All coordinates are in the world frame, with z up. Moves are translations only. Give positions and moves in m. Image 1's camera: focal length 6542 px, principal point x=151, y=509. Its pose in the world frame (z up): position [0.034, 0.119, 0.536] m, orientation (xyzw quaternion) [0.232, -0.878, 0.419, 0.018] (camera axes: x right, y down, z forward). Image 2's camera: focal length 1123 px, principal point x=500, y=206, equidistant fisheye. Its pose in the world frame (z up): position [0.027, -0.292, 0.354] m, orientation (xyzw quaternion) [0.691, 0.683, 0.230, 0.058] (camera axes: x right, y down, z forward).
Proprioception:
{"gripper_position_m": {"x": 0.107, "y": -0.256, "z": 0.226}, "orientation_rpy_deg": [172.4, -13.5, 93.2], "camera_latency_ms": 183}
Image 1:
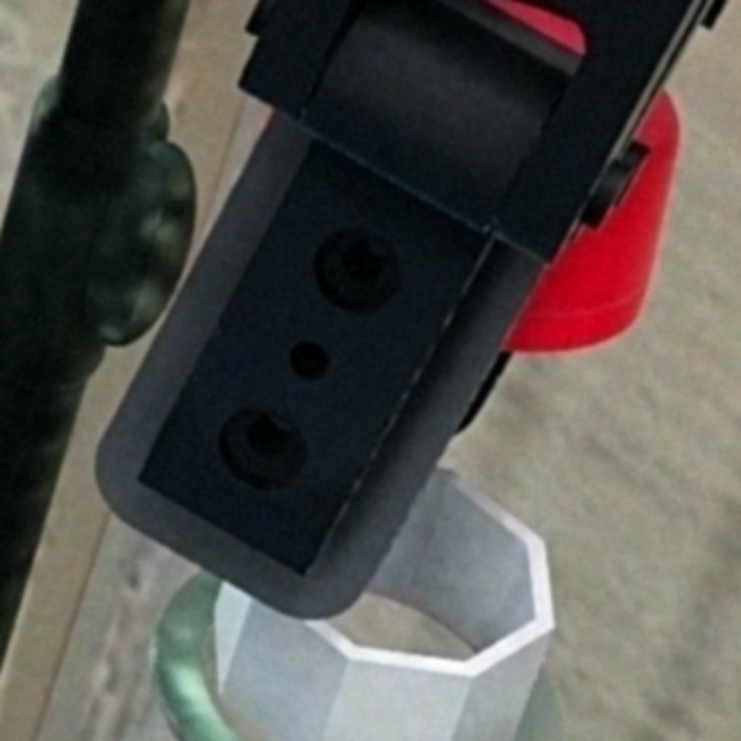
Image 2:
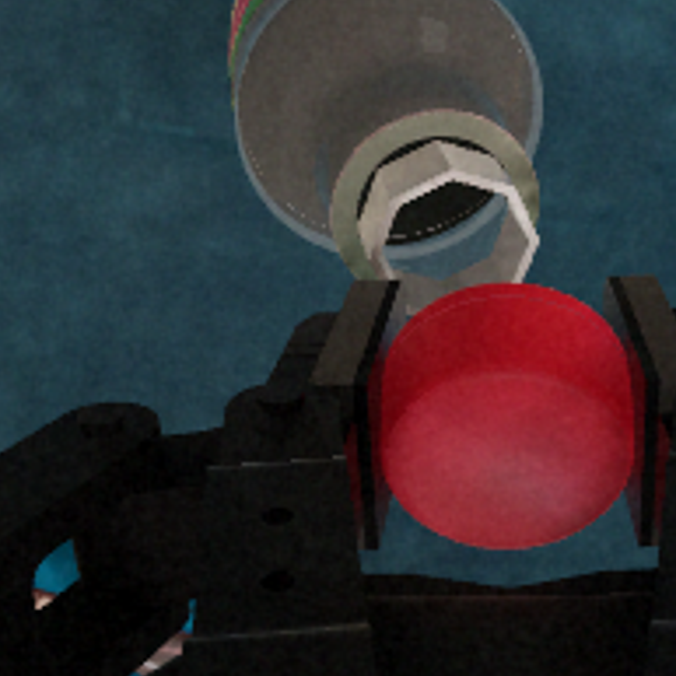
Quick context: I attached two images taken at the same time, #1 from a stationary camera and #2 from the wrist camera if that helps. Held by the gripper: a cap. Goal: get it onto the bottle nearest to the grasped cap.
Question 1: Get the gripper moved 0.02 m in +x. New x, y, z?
{"x": 0.127, "y": -0.256, "z": 0.226}
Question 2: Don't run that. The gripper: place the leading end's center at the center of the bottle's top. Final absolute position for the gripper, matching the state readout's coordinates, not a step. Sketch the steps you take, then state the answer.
Now at {"x": 0.107, "y": -0.256, "z": 0.226}
Move by {"x": -0.005, "y": -0.001, "z": -0.029}
x: 0.107 - 0.005 = 0.102
y: -0.256 - 0.001 = -0.257
z: 0.226 - 0.029 = 0.197
Final answer: {"x": 0.102, "y": -0.257, "z": 0.197}
